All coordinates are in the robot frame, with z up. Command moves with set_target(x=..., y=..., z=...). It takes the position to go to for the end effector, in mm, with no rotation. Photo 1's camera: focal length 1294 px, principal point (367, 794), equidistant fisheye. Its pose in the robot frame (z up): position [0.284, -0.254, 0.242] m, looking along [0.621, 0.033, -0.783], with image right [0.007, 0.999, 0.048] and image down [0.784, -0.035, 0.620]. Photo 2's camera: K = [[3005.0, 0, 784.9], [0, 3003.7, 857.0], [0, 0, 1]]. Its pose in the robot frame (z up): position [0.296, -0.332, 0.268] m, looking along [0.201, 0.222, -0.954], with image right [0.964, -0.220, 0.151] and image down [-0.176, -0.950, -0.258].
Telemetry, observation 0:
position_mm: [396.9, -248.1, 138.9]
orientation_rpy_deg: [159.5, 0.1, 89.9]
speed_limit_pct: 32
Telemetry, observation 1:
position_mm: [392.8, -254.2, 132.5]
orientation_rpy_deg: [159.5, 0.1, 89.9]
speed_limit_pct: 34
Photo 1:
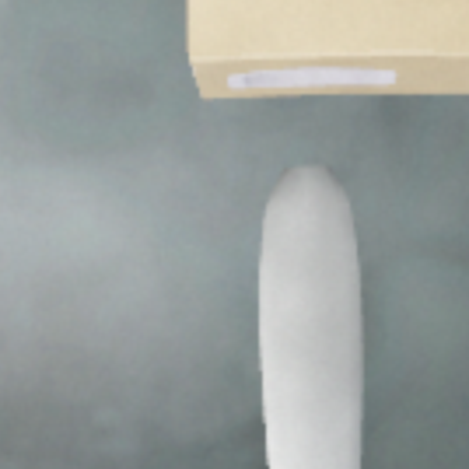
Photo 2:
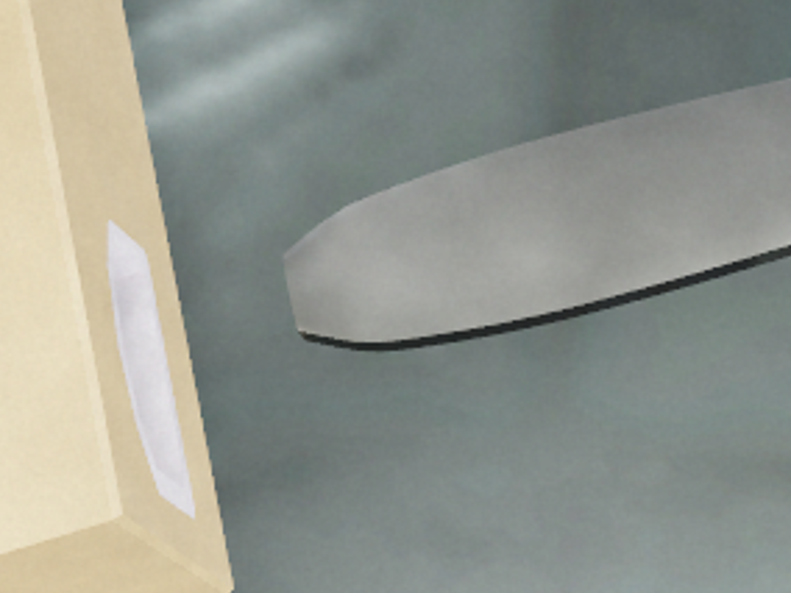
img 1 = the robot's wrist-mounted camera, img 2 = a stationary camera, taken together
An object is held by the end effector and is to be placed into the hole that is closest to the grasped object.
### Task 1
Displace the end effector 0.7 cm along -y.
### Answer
set_target(x=392.8, y=-261.2, z=132.5)
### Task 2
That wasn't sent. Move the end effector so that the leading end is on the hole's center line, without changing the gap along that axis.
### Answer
set_target(x=394.4, y=-253.5, z=128.5)
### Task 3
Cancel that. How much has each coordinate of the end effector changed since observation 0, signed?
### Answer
[-4.1, -6.1, -6.4]
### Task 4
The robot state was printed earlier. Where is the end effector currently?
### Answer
[392.8, -254.2, 132.5]
